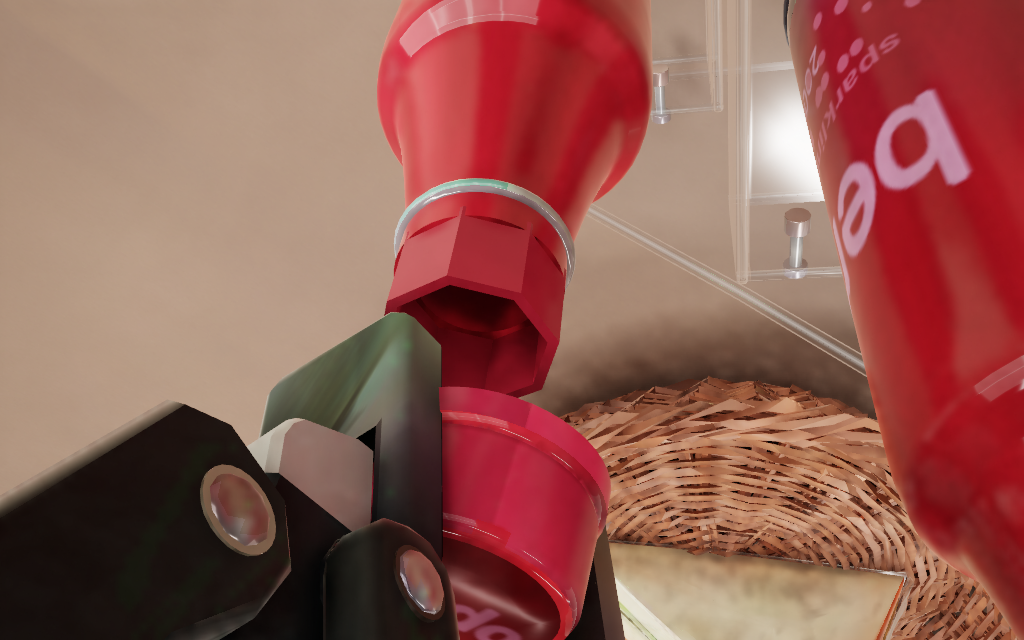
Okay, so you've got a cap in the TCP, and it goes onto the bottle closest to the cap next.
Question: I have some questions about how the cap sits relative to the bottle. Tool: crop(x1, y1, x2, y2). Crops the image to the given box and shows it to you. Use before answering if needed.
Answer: crop(220, 200, 660, 640)
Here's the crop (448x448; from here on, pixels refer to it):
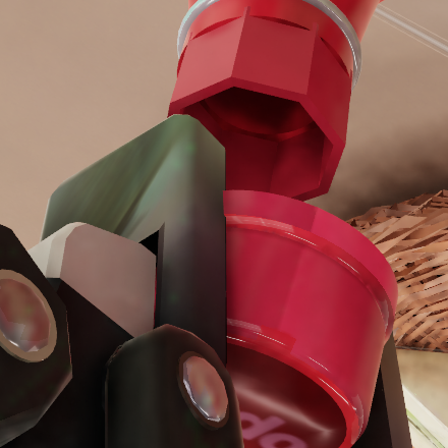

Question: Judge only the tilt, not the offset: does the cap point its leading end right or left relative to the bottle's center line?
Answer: right

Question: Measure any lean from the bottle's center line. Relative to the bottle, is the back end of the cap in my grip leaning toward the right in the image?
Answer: No

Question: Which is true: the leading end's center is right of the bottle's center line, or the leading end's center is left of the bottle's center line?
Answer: right

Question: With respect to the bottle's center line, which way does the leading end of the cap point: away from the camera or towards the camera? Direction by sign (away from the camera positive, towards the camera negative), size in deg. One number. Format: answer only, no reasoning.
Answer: -4.0

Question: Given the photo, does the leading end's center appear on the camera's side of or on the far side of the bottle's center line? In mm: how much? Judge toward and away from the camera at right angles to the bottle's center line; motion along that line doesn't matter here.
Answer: 3 mm to the far side

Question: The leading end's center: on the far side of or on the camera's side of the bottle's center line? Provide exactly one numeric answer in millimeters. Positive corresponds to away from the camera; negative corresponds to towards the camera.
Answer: 3
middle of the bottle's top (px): [251, 149]
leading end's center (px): [275, 273]
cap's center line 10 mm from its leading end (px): [251, 345]
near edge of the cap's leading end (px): [289, 196]
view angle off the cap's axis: 56.2°
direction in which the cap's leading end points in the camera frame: [0.25, -0.70, 0.68]
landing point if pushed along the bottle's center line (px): [290, 173]
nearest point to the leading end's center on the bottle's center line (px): [231, 248]
